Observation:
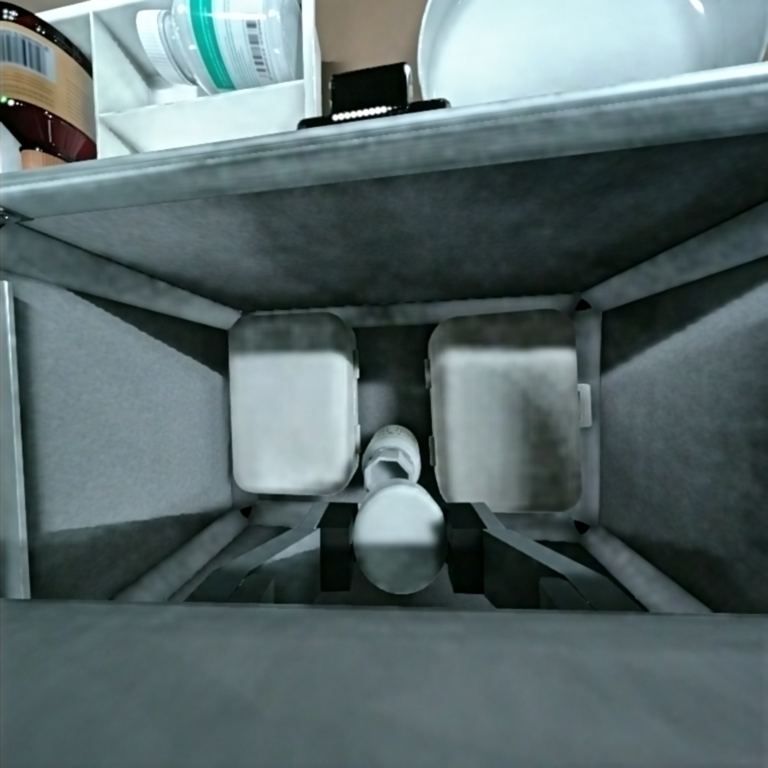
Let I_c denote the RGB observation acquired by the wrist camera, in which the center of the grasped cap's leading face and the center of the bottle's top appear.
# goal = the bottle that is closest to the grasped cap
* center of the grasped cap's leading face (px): (398, 521)
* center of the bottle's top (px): (387, 481)
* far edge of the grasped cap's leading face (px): (393, 568)
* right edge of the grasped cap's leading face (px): (438, 528)
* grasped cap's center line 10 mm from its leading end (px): (399, 532)
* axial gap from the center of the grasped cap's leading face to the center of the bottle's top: 0.026 m
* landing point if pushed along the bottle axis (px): (400, 487)
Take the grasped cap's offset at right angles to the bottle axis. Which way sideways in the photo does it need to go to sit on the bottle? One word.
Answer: left
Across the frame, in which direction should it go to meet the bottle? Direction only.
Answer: left
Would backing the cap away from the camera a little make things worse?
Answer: Yes
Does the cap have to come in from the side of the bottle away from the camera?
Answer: Yes
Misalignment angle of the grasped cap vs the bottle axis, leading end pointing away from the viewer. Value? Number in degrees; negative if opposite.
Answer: 16
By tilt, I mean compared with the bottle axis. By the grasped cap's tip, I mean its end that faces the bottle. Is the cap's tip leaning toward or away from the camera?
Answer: It's leaning away from the camera.
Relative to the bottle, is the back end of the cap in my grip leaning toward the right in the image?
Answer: Yes
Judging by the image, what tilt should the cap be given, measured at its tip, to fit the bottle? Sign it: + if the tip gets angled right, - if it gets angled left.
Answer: 3°
